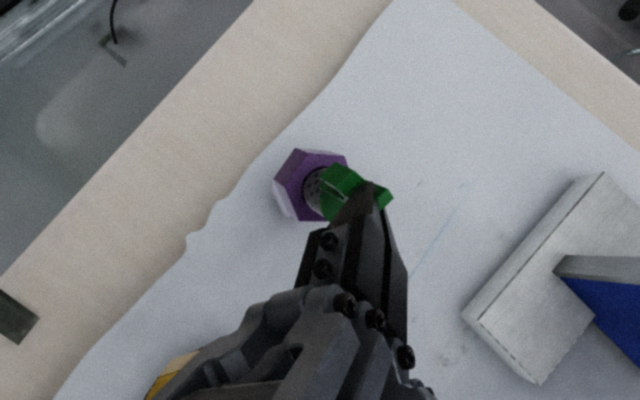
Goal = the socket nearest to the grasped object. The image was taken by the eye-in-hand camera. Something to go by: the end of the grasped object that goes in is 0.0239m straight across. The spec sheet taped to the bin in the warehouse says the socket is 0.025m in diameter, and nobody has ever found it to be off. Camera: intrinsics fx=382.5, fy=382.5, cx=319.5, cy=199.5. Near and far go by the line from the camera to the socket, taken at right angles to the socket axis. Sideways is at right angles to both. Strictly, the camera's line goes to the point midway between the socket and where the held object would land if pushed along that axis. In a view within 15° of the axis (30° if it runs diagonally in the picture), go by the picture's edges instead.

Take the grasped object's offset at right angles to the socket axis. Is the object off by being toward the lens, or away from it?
Toward the lens, 2 mm.
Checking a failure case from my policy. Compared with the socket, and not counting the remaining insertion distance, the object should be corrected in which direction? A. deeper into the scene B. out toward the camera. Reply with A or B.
A
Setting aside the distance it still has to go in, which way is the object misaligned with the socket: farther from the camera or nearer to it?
Nearer
